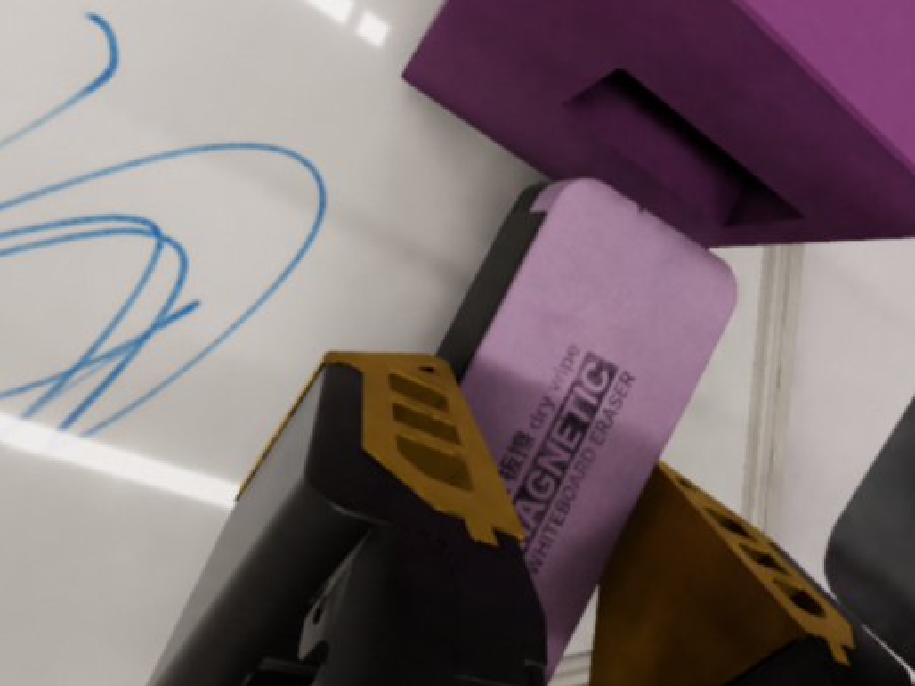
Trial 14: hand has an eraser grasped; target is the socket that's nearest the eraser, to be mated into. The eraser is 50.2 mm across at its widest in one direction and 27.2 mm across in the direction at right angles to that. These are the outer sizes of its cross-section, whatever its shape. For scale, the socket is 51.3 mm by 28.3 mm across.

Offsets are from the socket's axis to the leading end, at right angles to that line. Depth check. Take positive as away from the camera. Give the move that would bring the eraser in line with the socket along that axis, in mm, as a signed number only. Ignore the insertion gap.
-10.2
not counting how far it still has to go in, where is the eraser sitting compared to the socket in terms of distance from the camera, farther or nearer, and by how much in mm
farther, 10.2 mm
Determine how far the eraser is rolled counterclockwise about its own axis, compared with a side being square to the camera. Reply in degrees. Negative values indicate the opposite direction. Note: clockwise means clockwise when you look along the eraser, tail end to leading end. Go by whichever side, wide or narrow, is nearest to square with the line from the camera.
-26.1
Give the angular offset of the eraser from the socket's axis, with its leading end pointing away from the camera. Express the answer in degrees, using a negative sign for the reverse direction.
-4.7
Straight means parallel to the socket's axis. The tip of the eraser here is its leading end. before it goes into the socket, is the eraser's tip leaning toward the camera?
yes
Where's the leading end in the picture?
[640, 218]
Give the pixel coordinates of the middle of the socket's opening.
[680, 160]
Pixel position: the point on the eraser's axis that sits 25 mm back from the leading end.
[590, 317]
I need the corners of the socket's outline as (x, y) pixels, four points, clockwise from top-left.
[557, 104], [621, 67], [808, 218], [722, 227]
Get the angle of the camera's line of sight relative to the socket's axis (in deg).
65.7
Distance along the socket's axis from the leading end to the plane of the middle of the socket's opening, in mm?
11.9 mm
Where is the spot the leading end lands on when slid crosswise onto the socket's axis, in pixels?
[656, 209]
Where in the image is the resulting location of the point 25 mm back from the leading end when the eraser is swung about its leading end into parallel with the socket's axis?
[592, 317]
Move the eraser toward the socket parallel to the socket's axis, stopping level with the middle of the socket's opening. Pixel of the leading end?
[662, 173]
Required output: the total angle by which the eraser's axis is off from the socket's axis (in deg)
4.8
